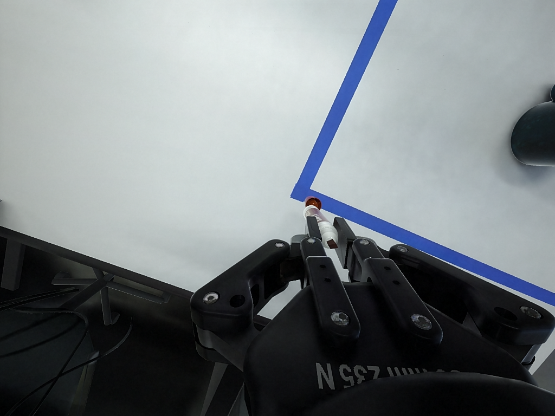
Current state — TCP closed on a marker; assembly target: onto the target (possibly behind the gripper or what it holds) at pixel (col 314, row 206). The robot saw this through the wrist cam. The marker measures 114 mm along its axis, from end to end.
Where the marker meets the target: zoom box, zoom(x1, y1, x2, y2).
zoom(260, 160, 360, 260)
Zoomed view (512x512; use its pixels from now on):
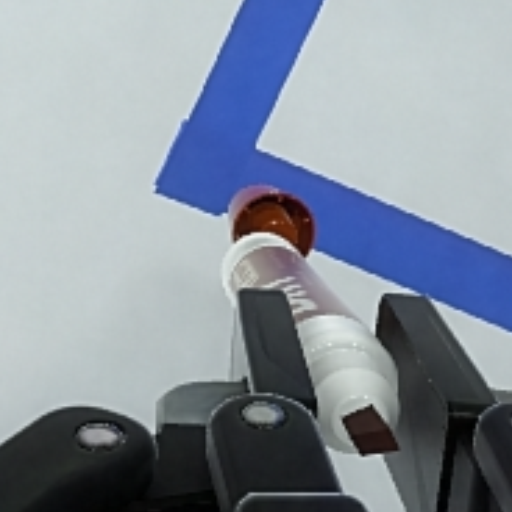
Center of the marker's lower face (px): x=261, y=271
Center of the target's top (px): x=278, y=238
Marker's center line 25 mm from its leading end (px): x=276, y=295
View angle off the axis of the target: 17 degrees
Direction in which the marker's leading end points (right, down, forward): [0.03, -0.16, 0.99]
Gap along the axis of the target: 3 mm
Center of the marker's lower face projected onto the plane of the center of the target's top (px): x=259, y=268
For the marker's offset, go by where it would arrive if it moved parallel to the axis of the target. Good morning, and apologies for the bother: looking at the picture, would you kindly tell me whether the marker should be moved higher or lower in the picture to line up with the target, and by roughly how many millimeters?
Higher, by 7 mm
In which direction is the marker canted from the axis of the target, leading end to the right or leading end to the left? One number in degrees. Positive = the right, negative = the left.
3
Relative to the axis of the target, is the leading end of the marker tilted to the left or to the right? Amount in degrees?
3 degrees right
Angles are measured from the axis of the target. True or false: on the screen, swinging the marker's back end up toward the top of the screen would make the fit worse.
True
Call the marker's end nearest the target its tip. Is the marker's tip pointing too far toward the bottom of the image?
Yes
